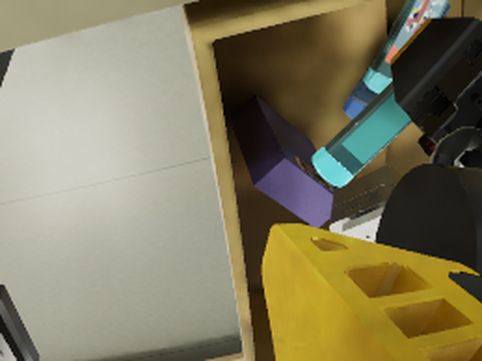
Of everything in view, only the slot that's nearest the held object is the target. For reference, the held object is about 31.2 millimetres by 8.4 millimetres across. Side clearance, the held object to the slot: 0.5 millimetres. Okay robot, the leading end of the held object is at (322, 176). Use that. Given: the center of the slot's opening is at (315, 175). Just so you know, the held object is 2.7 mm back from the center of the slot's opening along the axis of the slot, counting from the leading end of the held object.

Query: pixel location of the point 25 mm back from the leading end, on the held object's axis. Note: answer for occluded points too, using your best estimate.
(350, 150)
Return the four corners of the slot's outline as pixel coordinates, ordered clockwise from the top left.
(298, 159), (327, 181), (331, 190), (302, 167)
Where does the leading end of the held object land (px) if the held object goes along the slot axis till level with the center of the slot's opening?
(319, 179)
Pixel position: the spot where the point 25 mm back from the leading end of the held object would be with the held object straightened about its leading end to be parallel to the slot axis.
(350, 151)
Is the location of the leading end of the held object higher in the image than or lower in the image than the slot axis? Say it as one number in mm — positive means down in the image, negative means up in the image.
4.0
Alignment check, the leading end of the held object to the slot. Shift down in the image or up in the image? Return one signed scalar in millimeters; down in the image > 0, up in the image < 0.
-4.0
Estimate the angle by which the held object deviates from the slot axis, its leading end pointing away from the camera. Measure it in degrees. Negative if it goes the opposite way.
0
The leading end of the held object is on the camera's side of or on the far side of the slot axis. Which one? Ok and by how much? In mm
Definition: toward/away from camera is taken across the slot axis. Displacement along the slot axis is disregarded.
Can't tell exactly from this view: somewhere between 6.0 mm to the camera's side and 17.0 mm to the far side. I'd look again from closer, or from another side.
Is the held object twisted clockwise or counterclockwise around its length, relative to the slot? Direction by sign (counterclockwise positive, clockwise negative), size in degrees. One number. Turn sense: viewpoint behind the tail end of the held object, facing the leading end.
-7
